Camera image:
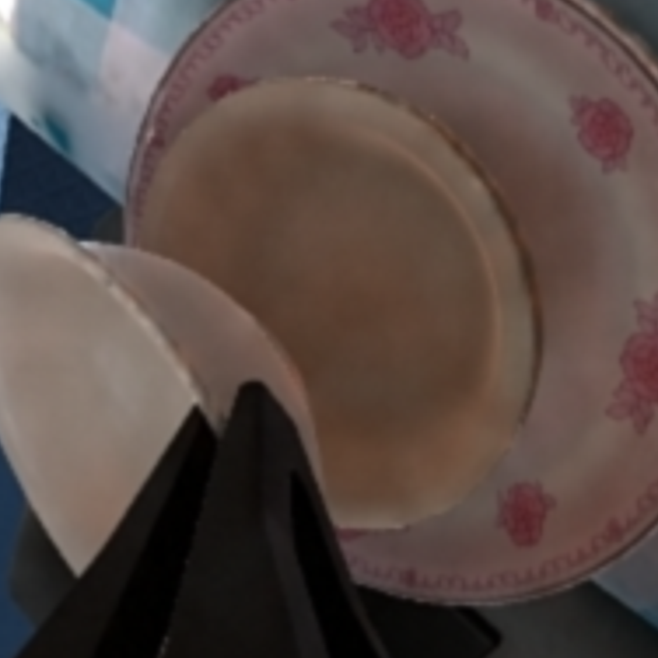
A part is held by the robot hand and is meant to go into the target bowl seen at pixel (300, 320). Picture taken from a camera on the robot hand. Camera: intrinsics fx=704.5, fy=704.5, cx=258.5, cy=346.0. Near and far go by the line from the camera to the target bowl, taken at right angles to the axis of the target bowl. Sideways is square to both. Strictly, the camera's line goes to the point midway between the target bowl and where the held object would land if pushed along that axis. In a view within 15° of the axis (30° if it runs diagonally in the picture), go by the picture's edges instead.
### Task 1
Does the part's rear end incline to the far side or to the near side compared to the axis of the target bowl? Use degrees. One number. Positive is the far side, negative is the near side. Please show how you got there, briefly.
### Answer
If it were straight, the part would be seen about 46° from end-on
It's seen about 57° from end-on
Its rear end leans 57 - 46 = 11° to the far side, so its leading end points to the near side
Answer: +11
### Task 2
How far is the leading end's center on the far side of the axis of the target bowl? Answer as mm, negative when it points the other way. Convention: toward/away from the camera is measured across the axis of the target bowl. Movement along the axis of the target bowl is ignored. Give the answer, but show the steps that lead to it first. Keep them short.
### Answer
Leading end at (242, 389), target bowl at (300, 320)
Gap along the axis ≈ 14.1 mm
Pushed straight in, it lands at (275, 370)
Its miss has a component of 45.6 px to the far side
Scale that way ≈ 2.92 px/mm
Offset = 45.6 / 2.92 = 15.6 mm
Answer: +15.6
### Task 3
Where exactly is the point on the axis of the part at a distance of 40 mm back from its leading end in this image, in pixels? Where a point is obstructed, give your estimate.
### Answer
(108, 469)
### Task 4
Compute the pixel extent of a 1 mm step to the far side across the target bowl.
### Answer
3.1
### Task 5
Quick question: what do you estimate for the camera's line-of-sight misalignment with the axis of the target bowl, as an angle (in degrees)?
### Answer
39 degrees
